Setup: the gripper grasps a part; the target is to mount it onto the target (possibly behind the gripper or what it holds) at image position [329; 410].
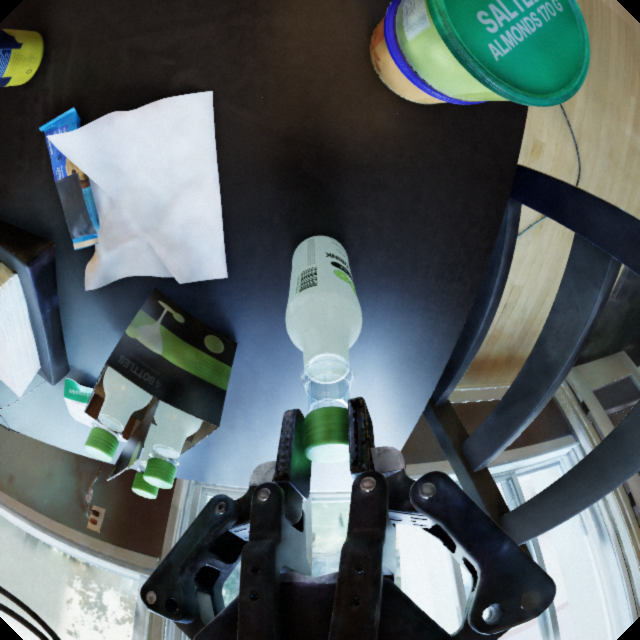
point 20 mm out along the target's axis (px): (331, 448)
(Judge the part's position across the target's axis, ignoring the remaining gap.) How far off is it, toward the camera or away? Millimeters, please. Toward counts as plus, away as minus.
-2.4 mm
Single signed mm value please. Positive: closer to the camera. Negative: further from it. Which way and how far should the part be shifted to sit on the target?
2.4
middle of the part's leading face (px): (330, 420)
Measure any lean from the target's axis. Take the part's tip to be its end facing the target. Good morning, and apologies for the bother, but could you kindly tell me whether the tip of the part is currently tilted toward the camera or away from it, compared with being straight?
Toward
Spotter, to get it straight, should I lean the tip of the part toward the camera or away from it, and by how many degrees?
Away from the camera, 4°
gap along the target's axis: 3.7 mm
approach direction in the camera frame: [-0.03, -0.60, 0.80]
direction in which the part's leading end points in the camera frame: [-0.01, -0.65, 0.76]
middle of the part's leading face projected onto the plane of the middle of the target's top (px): (330, 413)
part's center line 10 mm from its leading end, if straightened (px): (332, 438)
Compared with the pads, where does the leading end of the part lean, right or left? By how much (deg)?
0 degrees
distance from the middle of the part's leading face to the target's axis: 2.5 mm
